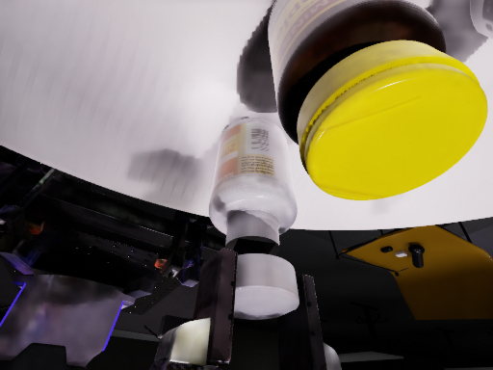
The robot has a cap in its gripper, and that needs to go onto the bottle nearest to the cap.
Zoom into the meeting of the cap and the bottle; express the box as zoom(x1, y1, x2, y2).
zoom(200, 190, 330, 320)
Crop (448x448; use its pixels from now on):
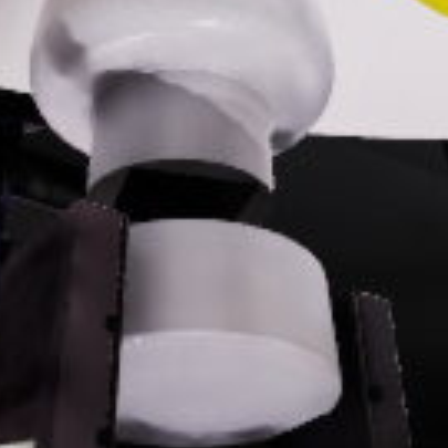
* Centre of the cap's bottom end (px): (187, 291)
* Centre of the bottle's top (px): (180, 205)
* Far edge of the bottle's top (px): (180, 244)
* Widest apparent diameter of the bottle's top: 187 px
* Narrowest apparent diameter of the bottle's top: 84 px
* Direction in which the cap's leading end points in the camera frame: [0.01, -0.68, 0.73]
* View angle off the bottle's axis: 64°
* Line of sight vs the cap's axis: 64°
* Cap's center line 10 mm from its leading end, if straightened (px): (187, 365)
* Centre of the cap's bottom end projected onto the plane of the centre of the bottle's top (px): (187, 185)
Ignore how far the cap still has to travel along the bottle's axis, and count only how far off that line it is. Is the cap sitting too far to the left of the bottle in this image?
No
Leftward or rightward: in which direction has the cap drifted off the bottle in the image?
Rightward
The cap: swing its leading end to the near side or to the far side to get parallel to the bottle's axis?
Near side
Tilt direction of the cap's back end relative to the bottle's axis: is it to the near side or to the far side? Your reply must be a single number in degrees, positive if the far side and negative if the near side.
-5
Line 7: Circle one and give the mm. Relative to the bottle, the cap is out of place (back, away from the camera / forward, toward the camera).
Forward, toward the camera, 7 mm
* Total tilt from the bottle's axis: 6°
